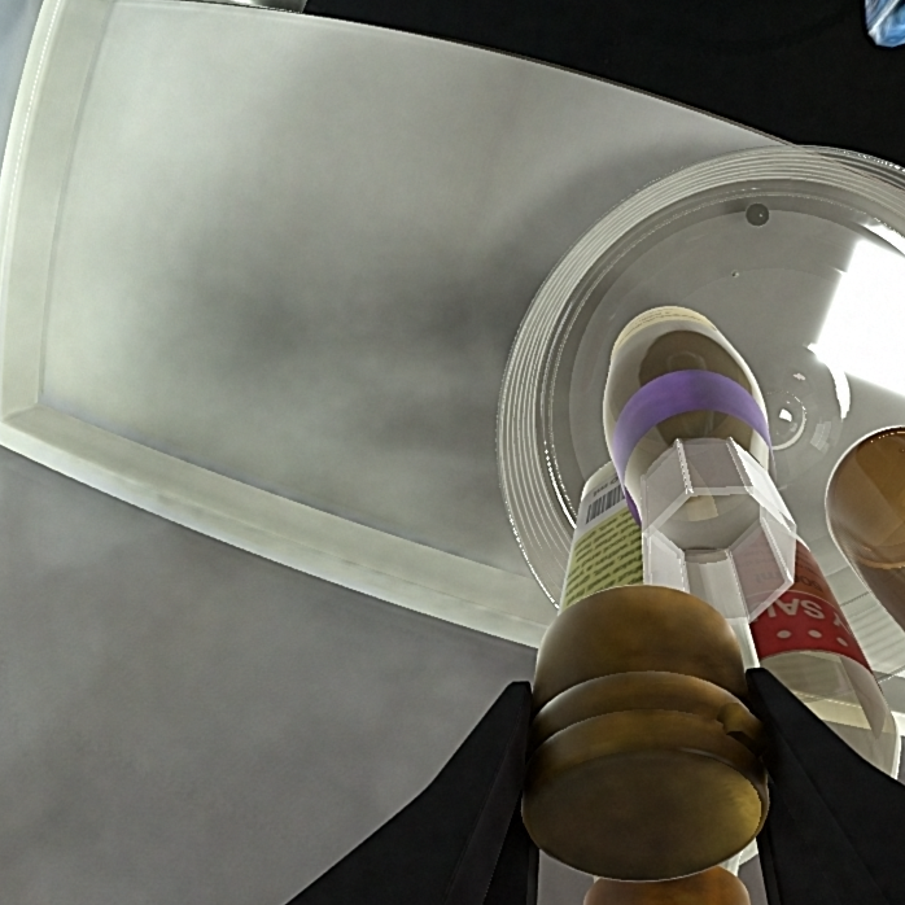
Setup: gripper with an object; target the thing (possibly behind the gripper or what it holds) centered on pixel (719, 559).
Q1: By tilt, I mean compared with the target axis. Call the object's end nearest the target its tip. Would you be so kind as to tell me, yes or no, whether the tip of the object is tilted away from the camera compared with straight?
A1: No
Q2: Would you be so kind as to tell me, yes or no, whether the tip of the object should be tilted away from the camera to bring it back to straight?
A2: Yes
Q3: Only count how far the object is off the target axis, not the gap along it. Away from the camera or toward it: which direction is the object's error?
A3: Away from the camera.
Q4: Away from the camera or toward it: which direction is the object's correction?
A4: Toward the camera.
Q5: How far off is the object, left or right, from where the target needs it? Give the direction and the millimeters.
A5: 16 mm left
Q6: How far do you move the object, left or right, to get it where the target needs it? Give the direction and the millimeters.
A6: 16 mm right
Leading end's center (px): (638, 663)
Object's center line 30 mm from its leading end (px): (645, 806)
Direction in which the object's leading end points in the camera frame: [-0.03, -0.43, 0.90]
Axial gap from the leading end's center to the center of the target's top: 10 mm
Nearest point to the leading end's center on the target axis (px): (726, 587)
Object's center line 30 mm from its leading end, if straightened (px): (639, 786)
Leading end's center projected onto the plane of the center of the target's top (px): (638, 632)
